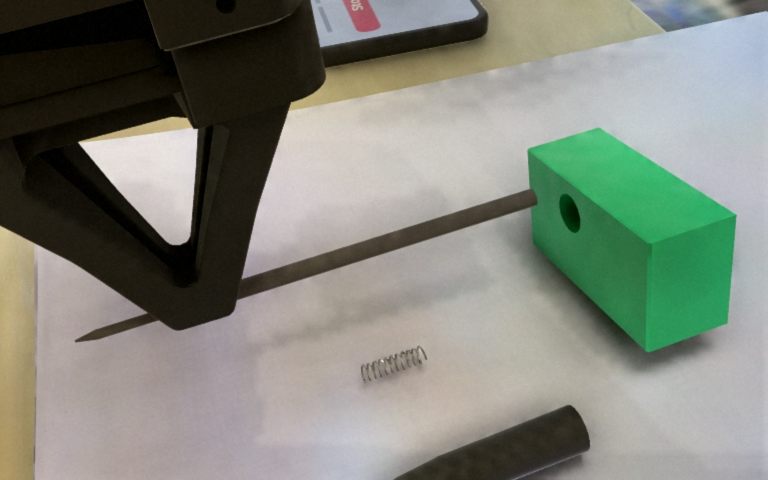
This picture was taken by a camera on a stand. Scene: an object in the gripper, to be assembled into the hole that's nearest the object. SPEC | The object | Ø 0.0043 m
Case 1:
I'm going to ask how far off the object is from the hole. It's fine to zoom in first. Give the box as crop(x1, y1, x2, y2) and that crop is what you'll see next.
crop(360, 90, 600, 330)
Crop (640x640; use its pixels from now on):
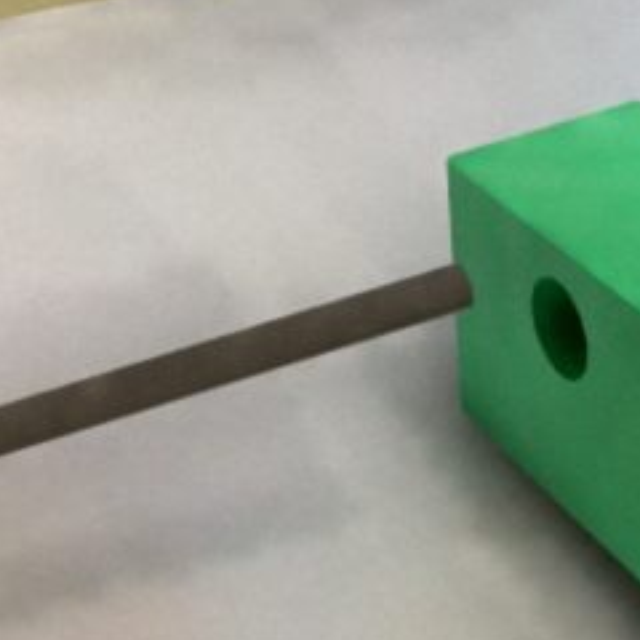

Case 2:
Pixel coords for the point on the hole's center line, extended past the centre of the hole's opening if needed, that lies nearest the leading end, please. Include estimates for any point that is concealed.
(469, 357)

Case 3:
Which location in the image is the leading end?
(463, 285)

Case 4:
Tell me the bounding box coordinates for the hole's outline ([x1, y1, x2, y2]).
[531, 276, 588, 381]

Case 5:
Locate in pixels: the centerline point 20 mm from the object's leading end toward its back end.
(256, 350)

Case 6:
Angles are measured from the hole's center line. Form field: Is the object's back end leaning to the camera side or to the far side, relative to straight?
The back end leans 6° to the far side.

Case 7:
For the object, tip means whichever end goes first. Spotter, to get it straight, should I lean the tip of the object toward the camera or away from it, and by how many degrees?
Away from the camera, 6°

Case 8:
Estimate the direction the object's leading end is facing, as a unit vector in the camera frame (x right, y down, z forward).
[0.95, -0.30, 0.12]

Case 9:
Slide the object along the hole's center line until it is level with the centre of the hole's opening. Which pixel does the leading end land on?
(554, 256)

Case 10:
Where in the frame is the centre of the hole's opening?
(559, 328)

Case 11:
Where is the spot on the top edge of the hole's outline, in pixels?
(542, 276)

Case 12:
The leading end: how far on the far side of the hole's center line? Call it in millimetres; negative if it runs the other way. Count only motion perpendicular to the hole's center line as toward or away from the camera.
-3.8

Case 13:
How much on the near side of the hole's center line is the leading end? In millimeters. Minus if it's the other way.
3.8
